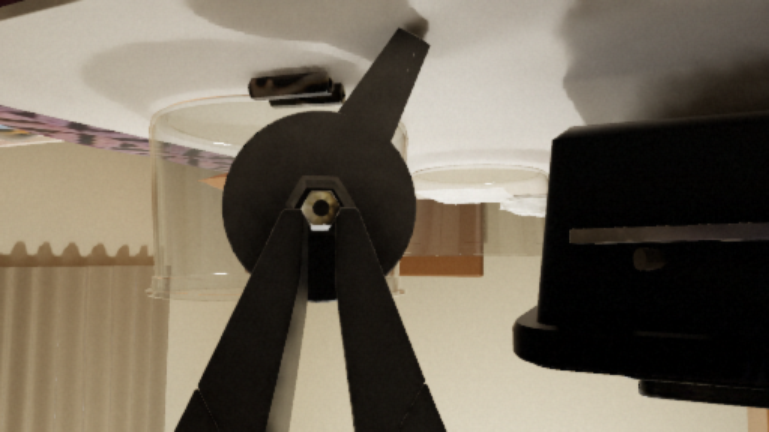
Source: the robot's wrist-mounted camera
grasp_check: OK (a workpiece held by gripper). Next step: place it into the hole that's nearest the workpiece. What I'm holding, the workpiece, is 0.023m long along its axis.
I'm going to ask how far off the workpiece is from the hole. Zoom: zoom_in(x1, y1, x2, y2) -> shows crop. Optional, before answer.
zoom_in(250, 120, 410, 280)
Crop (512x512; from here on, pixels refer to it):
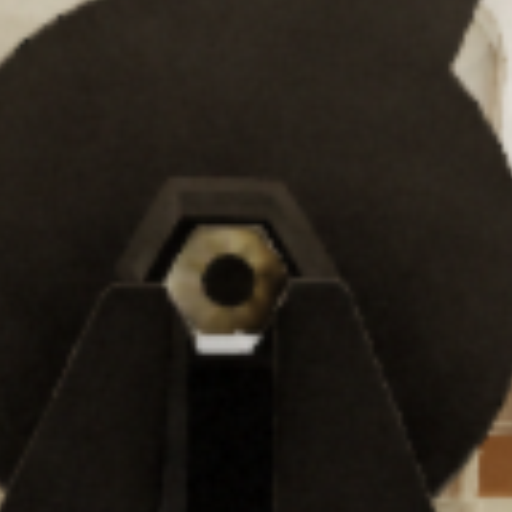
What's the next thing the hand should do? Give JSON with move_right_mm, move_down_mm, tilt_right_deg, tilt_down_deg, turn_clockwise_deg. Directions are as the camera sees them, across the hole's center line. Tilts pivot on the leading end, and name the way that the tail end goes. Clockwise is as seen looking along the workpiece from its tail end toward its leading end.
{"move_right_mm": 0.3, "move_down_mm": -2.6, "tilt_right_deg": 0, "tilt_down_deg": -1, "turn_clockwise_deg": 0}
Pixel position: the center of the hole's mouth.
[228, 271]
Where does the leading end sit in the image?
[223, 307]
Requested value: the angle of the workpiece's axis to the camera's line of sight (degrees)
3°
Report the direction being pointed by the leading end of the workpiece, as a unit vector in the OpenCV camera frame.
[-0.12, 0.06, 0.99]
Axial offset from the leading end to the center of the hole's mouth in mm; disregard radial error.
Unclear from nearly end-on: about 0 to 14 mm. A look from the side would help.
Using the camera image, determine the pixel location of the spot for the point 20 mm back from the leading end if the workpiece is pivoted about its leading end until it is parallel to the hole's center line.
[227, 279]
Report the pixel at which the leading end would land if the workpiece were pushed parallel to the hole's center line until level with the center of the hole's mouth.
[223, 311]
